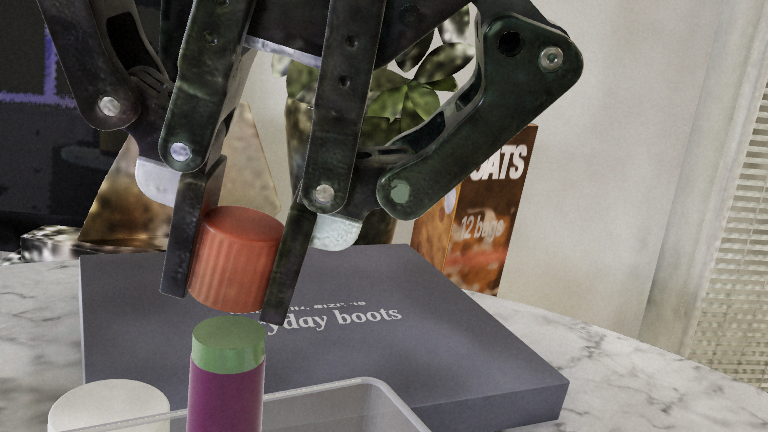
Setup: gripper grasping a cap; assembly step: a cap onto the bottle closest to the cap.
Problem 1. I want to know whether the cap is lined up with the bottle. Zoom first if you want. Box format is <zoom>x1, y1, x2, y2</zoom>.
<zoom>70, 160, 320, 410</zoom>
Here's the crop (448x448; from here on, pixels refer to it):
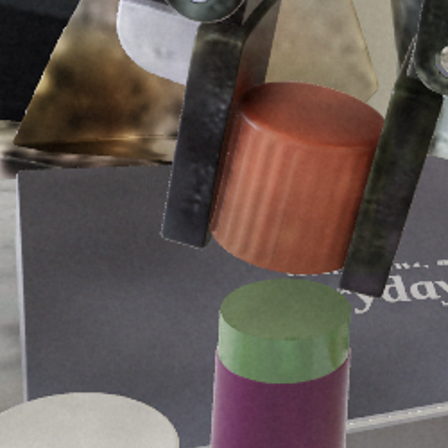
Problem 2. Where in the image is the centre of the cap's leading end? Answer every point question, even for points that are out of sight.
(285, 234)
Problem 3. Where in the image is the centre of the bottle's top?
(286, 307)
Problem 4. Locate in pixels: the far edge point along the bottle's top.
(288, 277)
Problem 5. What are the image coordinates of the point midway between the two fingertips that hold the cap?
(288, 236)
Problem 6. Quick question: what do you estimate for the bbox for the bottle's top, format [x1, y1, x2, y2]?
[219, 277, 351, 340]
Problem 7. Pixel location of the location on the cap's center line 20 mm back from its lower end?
(314, 122)
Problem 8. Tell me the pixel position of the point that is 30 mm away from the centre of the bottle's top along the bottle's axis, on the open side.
(296, 132)
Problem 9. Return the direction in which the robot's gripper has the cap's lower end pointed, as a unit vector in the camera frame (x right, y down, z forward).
[-0.30, 0.89, 0.33]
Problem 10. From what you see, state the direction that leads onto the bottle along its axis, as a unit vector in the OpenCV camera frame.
[-0.12, 0.94, 0.30]
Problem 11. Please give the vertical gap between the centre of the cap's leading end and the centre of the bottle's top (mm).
12 mm
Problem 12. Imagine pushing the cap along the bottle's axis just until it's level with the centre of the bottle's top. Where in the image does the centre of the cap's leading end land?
(281, 303)
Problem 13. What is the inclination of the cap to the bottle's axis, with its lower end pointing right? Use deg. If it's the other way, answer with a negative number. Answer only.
-10
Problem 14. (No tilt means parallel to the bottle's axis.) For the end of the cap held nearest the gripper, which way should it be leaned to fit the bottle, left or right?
left
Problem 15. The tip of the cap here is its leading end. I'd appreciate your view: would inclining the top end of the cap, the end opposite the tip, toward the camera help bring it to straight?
No
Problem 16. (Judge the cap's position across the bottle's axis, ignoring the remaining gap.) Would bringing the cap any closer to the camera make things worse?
No
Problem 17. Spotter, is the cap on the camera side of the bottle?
No
